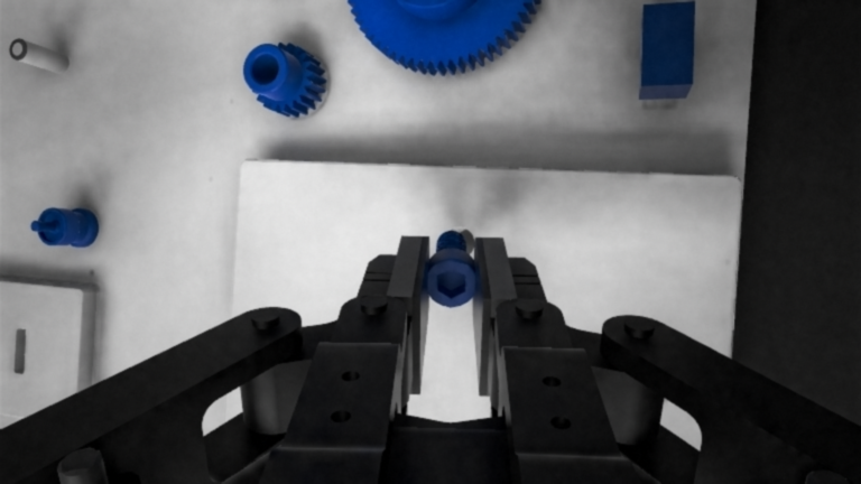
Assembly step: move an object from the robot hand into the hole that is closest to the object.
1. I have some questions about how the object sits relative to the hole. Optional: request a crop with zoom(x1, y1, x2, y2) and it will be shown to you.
zoom(360, 170, 480, 290)
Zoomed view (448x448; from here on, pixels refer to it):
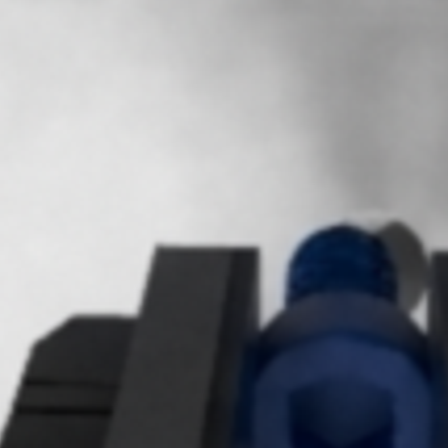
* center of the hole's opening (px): (371, 271)
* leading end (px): (341, 274)
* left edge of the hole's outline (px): (316, 271)
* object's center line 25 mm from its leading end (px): (342, 404)
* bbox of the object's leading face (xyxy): [286, 222, 396, 325]
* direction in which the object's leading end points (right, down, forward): [0.03, -0.34, 0.94]
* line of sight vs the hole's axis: 13.2°
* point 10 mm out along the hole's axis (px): (341, 269)
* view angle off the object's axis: 19.9°

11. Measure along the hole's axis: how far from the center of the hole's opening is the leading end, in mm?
Can't tell exactly from nearly end-on: probably 0 to 17 mm. A side view would settle it.
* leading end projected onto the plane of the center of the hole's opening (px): (371, 275)
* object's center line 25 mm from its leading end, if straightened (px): (248, 271)

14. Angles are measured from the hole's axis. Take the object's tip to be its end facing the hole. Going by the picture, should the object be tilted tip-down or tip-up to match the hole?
tip-down

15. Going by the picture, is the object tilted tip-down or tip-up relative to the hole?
tip-up

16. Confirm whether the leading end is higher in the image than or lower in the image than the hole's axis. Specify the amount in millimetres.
0 mm

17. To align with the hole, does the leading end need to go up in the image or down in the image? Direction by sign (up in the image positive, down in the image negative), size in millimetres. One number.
0

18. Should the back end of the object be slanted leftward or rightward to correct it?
It should be slanted leftward.
